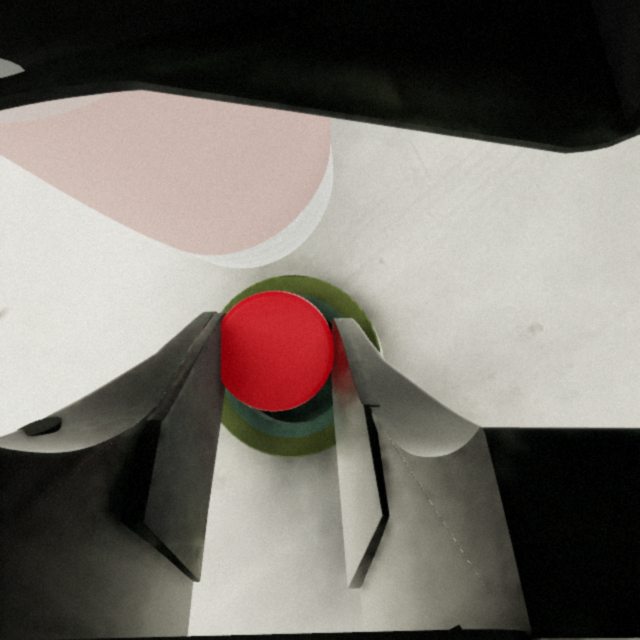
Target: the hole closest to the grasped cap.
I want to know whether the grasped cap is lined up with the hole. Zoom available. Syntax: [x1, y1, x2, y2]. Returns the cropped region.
[180, 200, 430, 450]
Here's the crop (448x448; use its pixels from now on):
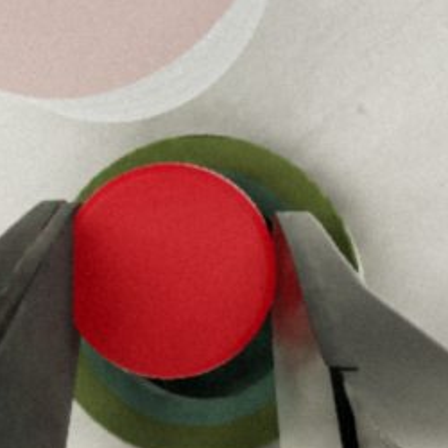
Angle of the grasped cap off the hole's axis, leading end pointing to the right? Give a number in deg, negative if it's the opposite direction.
-10
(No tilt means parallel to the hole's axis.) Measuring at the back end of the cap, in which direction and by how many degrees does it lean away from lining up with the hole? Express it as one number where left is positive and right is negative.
-10°
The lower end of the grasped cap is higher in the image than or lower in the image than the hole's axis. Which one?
higher
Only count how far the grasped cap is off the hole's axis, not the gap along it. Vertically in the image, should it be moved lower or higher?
Lower
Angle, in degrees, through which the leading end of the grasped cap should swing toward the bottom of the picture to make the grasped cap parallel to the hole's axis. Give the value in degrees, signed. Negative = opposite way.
8
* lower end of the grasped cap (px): (171, 265)
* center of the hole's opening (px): (196, 295)
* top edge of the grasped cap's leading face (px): (172, 162)
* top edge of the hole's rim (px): (196, 191)
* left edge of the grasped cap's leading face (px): (68, 268)
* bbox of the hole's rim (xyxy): [95, 191, 300, 400]
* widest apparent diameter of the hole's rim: 211 px
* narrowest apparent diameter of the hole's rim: 204 px
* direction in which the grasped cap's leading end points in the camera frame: [-0.03, -0.04, 1.00]
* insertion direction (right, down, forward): [0.15, 0.11, 0.98]
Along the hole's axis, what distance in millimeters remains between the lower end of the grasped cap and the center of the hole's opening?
Unclear from nearly end-on: probably 9 to 26 mm. A look from the side would help.
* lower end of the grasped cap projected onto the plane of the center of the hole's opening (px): (188, 269)
